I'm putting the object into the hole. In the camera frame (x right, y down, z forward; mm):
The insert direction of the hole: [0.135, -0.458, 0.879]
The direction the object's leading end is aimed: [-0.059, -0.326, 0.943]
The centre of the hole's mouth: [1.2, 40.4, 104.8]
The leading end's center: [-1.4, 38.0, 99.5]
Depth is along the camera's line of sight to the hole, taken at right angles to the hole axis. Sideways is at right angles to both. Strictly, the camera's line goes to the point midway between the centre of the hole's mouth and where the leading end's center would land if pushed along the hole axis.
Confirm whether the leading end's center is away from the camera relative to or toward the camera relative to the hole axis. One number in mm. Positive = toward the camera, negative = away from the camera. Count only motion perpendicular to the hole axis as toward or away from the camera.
+4.2
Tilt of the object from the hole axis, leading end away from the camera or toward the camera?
away
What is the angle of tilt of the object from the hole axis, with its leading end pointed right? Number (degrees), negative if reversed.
-9.9
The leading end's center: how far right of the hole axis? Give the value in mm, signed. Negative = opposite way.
-2.6
